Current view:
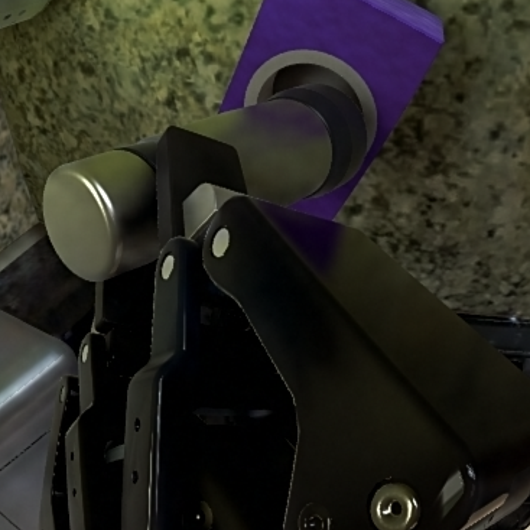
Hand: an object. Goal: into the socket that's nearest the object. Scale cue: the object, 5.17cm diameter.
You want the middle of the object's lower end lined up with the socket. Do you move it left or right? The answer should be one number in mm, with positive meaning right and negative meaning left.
-8

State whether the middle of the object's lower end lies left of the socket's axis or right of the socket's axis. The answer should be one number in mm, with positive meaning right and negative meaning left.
+8

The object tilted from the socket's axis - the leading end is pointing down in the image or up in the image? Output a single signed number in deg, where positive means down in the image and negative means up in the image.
+13

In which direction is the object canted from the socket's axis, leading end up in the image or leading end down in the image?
down

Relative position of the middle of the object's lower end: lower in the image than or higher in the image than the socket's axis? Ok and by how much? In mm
6 mm lower

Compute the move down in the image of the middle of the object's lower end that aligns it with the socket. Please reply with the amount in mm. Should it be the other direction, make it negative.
-6

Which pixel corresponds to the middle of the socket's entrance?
(308, 117)

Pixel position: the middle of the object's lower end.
(318, 136)

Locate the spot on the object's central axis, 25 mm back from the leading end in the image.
(294, 146)

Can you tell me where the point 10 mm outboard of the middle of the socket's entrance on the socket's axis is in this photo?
(302, 125)

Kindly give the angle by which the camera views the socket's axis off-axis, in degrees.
28

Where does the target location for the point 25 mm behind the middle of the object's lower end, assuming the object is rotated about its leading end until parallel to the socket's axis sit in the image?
(304, 161)

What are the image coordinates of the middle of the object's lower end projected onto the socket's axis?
(304, 123)

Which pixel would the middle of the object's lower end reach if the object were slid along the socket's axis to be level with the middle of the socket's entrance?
(321, 130)
